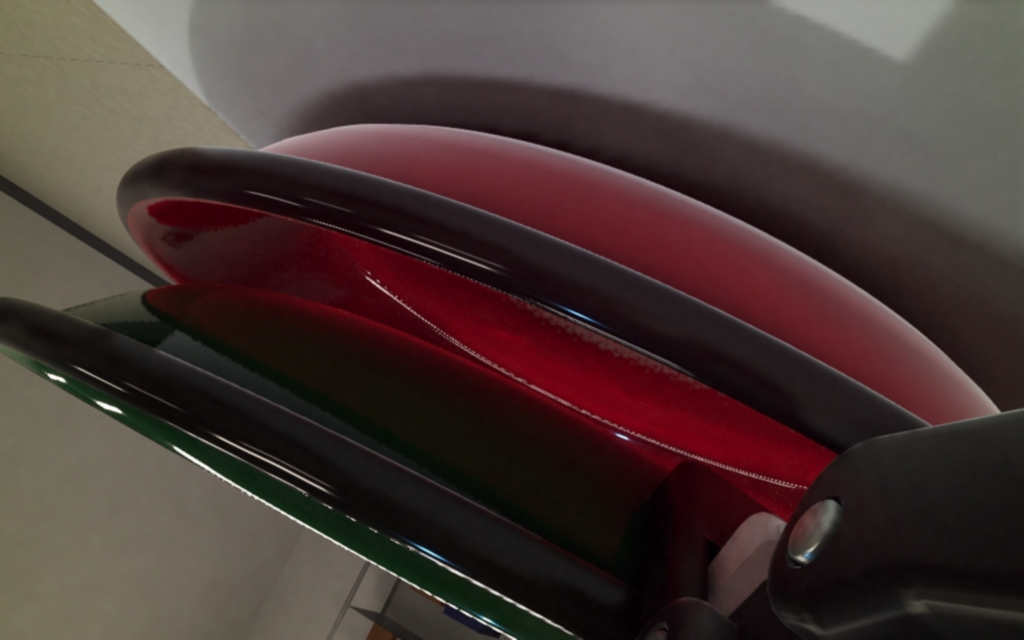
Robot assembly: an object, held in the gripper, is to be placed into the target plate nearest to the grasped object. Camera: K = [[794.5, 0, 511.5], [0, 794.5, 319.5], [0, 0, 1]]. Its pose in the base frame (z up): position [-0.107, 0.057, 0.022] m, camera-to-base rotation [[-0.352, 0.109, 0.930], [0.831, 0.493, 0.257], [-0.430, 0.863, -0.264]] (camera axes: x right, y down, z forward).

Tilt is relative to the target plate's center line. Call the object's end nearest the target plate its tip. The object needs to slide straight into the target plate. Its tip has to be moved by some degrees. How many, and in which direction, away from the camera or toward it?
5 degrees, toward the camera.
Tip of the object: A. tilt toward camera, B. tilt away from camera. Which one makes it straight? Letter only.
A
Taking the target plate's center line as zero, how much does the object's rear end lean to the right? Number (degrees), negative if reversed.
-1
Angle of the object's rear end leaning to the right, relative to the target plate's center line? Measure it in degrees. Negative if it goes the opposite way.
-1
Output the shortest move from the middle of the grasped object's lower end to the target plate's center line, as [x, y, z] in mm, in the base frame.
[7.6, 14.3, 0.0]
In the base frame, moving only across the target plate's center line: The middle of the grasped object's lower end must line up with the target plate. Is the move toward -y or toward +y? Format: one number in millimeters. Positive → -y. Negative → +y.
-14.3
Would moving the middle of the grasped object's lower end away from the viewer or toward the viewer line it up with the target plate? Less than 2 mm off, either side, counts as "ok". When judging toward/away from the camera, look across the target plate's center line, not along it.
Away
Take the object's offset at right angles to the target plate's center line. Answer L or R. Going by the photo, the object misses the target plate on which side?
L
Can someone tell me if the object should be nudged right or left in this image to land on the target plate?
It should be nudged right.
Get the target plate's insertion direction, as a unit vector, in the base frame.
[0.00, 0.00, -1.00]
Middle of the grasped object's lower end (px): (508, 474)
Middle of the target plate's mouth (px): (560, 461)
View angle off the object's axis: 80 degrees
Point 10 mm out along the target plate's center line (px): (544, 495)
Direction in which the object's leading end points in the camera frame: [0.45, -0.83, 0.34]
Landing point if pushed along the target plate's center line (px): (526, 437)
